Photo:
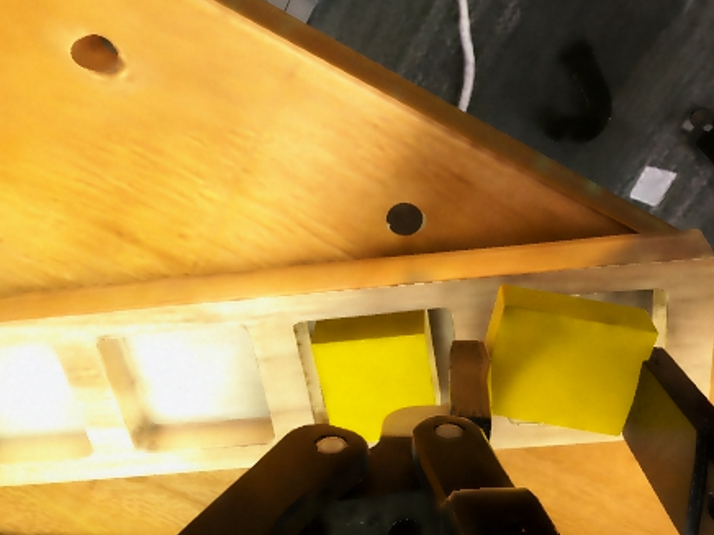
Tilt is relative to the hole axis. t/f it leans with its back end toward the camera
true
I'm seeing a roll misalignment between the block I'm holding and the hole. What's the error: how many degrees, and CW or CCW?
17° CW
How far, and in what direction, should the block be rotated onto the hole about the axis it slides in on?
17 degrees counterclockwise
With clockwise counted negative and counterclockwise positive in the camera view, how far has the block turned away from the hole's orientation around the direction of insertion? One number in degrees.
-17°
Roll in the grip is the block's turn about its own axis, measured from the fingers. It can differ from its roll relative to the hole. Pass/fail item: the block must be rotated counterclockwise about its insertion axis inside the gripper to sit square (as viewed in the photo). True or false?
True
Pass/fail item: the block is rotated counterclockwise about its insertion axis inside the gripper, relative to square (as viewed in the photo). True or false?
False
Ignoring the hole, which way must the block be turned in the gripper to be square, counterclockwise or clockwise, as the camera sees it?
It must be turned counterclockwise in the gripper.
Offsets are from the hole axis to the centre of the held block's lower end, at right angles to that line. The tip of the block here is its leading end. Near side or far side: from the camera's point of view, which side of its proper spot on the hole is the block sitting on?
Near side
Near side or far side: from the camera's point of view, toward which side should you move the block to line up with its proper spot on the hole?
Far side
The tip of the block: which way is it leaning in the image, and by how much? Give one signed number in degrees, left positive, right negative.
2°
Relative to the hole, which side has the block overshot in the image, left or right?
Left
